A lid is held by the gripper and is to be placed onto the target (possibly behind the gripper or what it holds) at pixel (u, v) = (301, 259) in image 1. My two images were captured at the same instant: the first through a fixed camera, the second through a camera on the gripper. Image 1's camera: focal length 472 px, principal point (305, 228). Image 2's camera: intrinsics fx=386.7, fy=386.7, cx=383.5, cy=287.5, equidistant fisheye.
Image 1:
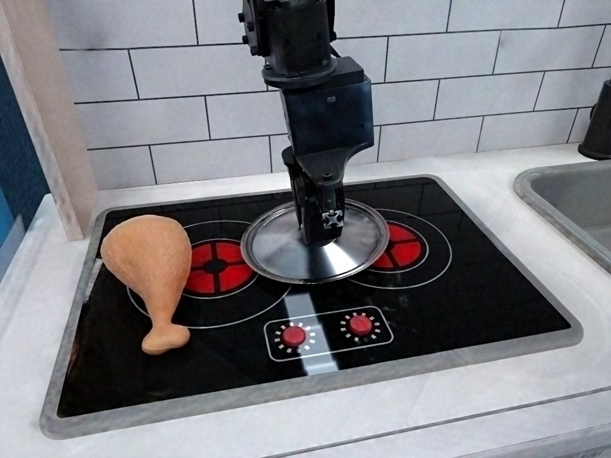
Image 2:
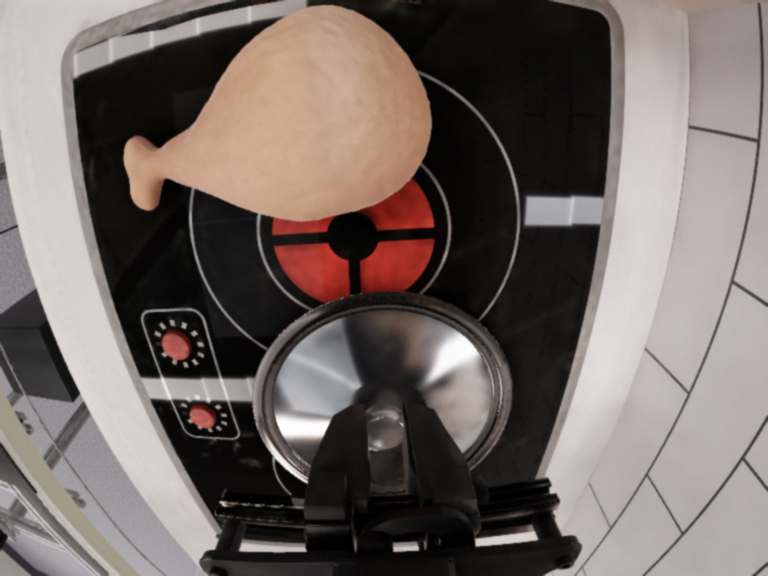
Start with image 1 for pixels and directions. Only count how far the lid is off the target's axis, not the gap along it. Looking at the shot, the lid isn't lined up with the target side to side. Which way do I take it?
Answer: Left
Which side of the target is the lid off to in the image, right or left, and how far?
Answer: Right, 8.3 mm
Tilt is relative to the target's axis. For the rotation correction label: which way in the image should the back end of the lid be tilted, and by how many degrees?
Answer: Right, 6.1°
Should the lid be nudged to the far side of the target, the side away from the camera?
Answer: No
